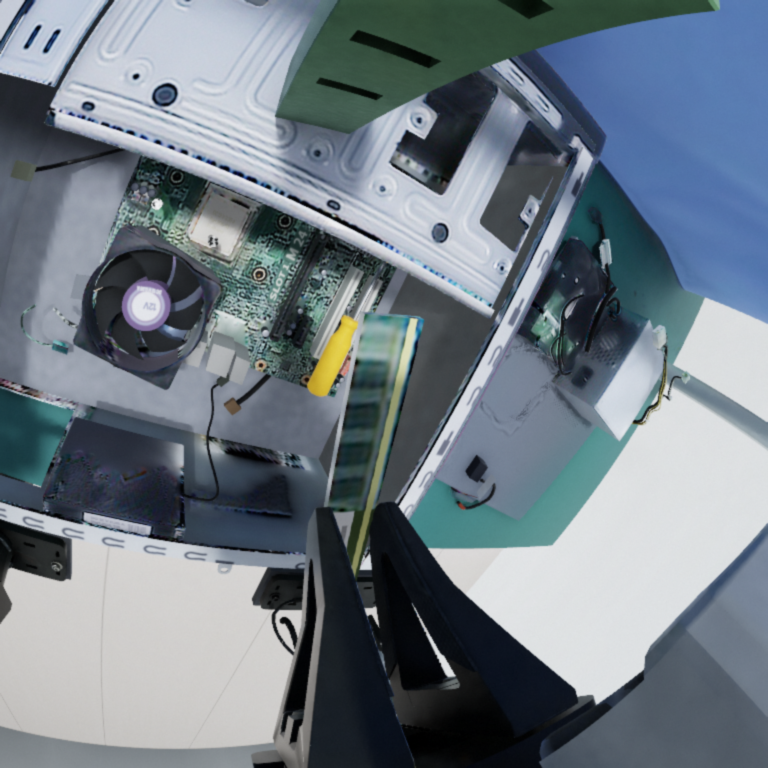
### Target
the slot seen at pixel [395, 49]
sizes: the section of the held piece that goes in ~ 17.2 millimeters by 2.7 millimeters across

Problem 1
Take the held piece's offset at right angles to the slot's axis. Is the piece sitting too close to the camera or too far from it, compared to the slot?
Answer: Too far
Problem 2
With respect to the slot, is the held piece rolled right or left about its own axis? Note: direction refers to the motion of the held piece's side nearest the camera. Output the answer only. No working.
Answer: right
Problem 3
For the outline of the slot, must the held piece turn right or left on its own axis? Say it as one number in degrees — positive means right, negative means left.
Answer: -4
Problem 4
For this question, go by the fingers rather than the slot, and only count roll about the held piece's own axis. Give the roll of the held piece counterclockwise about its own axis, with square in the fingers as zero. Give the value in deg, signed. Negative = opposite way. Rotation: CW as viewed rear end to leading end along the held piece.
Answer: -6
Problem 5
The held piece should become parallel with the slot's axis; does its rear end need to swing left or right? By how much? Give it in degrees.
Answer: 1° left
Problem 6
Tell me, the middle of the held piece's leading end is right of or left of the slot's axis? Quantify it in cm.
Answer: 1.5 cm right
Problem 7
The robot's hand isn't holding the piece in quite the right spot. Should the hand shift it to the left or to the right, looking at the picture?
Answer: It should shift it to the left.
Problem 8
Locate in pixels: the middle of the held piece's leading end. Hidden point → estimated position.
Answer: [393, 314]
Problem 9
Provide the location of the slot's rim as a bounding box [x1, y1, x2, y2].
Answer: [349, 29, 441, 68]
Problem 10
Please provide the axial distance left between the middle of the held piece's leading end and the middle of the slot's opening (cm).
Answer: 6.5
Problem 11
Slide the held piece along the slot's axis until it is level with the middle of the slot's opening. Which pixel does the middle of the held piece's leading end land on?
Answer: [453, 73]
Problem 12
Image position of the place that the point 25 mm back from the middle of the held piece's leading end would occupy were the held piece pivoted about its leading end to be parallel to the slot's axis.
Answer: [372, 403]
